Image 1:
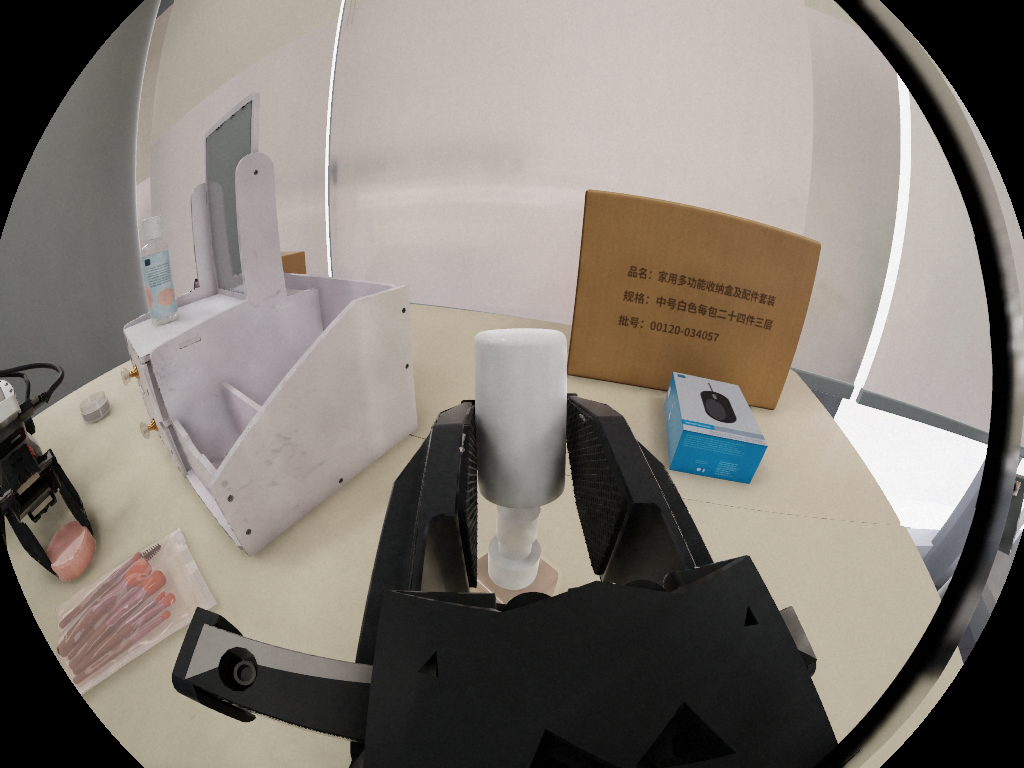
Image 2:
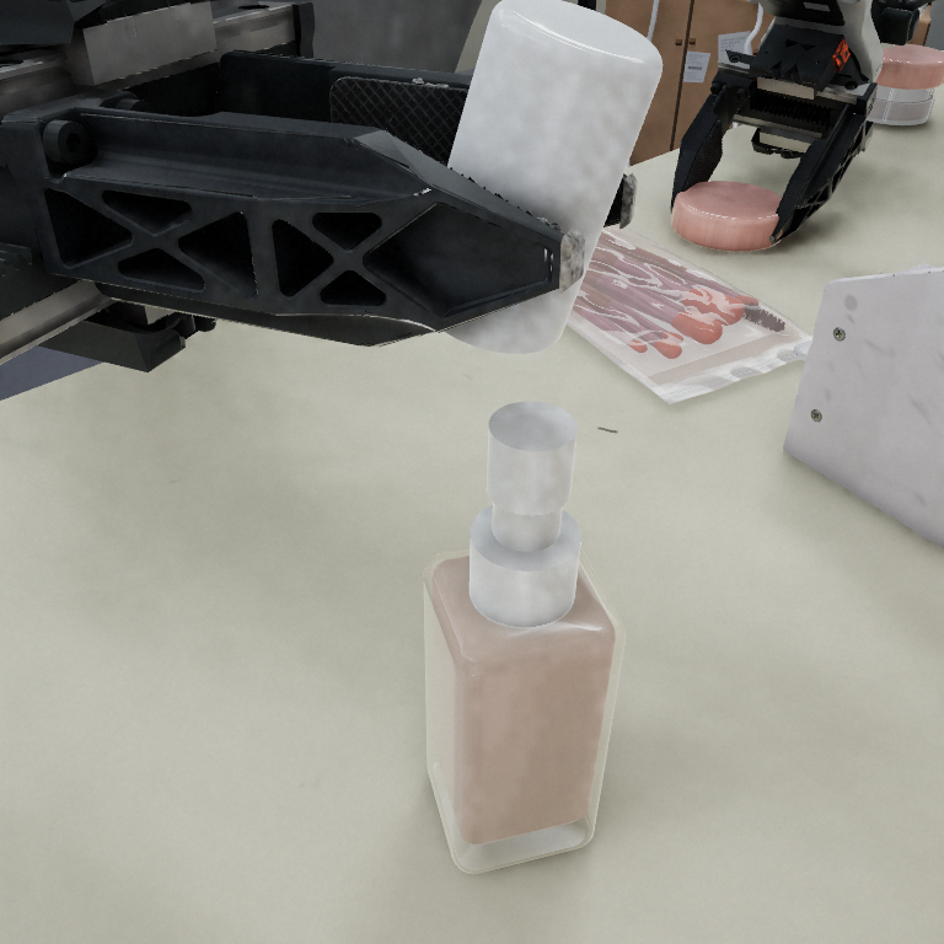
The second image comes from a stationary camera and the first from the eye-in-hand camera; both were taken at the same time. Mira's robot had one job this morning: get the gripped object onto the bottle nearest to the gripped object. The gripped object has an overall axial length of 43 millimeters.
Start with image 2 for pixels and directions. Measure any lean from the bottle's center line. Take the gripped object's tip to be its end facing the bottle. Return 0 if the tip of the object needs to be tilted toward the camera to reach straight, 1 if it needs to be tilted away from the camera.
0
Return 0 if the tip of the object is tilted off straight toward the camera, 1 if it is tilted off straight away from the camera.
1
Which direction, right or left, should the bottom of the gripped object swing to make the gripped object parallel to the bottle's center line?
Right
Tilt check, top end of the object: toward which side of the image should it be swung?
Left
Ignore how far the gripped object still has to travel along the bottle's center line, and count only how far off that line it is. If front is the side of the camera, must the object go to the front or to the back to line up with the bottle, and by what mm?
To the front, 4 mm.
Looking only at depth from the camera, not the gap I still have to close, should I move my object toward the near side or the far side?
Toward the near side.
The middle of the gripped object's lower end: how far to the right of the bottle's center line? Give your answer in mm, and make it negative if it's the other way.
-8
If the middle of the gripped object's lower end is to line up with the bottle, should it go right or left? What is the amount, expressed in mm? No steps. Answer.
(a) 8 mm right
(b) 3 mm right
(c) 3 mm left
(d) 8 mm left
a
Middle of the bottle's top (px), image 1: [519, 506]
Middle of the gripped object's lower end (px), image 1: [521, 486]
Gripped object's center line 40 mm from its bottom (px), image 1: [519, 341]
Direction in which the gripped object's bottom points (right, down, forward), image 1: [0.02, 0.98, 0.22]
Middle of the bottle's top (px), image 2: [533, 421]
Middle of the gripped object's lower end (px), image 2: [488, 308]
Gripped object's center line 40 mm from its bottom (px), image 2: [576, 46]
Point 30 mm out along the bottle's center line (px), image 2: [544, 246]
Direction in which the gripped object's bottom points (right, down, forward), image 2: [-0.27, 0.73, 0.62]
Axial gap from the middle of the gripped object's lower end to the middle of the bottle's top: 18 mm
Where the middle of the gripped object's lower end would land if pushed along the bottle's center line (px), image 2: [485, 404]
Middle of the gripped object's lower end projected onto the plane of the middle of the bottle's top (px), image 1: [517, 526]
